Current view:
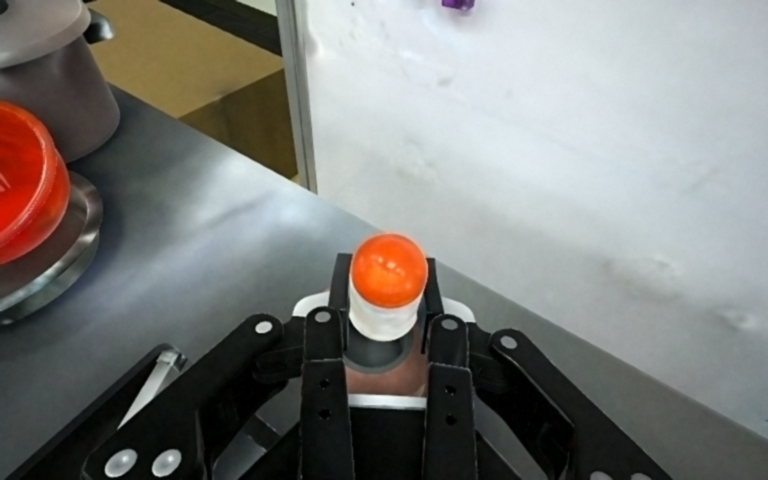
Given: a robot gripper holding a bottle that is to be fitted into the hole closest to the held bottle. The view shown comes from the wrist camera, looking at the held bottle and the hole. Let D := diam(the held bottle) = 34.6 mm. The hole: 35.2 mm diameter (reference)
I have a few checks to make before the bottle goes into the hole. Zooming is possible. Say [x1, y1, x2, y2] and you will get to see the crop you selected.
[200, 160, 490, 450]
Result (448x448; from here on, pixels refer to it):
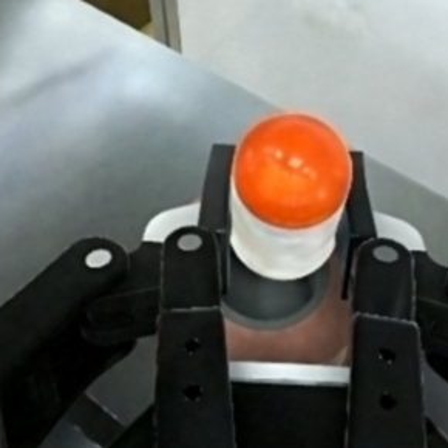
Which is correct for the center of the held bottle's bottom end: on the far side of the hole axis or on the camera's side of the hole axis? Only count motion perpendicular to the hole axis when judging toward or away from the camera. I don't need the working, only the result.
far side
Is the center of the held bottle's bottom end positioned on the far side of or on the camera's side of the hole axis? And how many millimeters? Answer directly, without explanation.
9.6 mm to the far side
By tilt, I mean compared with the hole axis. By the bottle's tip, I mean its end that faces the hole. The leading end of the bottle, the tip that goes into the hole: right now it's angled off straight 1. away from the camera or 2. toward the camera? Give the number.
1
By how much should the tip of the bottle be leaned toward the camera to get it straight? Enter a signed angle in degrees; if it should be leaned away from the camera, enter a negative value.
13°
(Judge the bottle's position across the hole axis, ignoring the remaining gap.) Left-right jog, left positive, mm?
3.6 mm
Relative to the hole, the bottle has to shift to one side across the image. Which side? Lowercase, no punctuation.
left
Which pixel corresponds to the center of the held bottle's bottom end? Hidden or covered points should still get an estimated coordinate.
(283, 226)
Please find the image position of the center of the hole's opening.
(265, 266)
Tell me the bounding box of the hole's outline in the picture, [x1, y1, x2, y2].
[210, 218, 320, 320]
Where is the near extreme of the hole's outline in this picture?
(257, 319)
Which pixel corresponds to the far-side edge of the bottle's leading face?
(290, 176)
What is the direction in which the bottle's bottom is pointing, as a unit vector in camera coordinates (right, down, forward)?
[-0.05, 0.45, 0.89]
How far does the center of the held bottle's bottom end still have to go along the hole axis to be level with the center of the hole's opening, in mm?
9.8 mm
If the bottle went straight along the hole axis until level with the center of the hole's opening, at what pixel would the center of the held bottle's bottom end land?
(280, 241)
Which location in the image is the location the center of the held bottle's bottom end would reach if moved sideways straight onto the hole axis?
(267, 251)
